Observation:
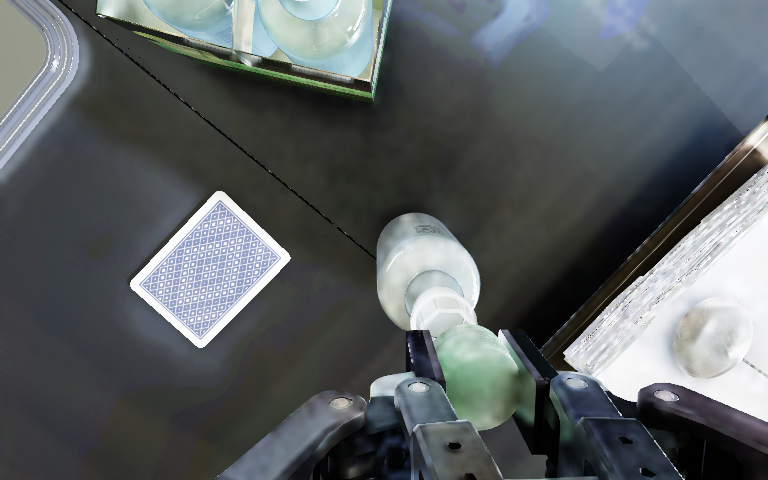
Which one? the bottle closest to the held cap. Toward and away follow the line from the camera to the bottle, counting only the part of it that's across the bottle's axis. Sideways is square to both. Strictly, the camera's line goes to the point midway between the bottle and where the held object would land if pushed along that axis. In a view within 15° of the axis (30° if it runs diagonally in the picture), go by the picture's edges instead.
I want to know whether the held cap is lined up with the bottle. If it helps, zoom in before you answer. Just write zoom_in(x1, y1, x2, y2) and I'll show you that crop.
zoom_in(380, 270, 540, 430)
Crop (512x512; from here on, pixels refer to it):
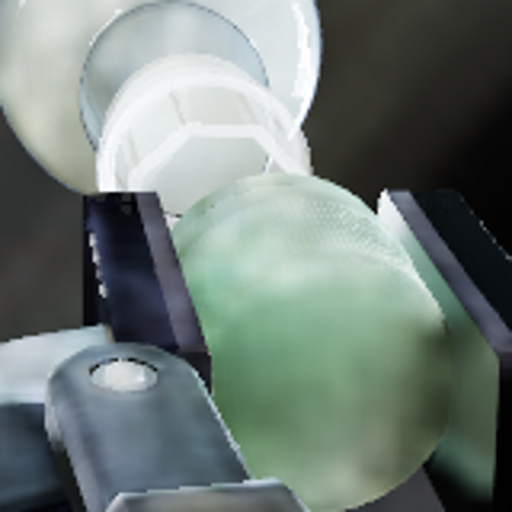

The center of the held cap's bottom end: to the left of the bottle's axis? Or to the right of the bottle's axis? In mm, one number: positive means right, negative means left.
2.3

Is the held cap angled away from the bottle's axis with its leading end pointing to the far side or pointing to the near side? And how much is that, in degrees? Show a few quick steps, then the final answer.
If it were straight, the held cap would be seen about 25° from end-on
It's seen about 27° from end-on
Its rear end leans 27 - 25 = 2° to the far side, so its leading end points to the near side
Answer: Near side, 2 degrees

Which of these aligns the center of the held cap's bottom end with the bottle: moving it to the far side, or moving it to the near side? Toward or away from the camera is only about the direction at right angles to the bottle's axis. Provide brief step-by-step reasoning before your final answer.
Leading end at (274, 291), bottle at (217, 210)
Gap along the axis ≈ 14.8 mm
Pushed straight on, it lands at (250, 236)
Its miss has a component of 35.9 px to the far side
Scale that way ≈ 8.85 px/mm
Offset = 35.9 / 8.85 = 4.1 mm
Answer: Near side
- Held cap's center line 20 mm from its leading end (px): (320, 390)
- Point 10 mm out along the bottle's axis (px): (231, 245)
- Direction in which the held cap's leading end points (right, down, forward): [-0.05, -0.20, 0.98]
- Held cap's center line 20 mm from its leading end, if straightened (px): (313, 383)
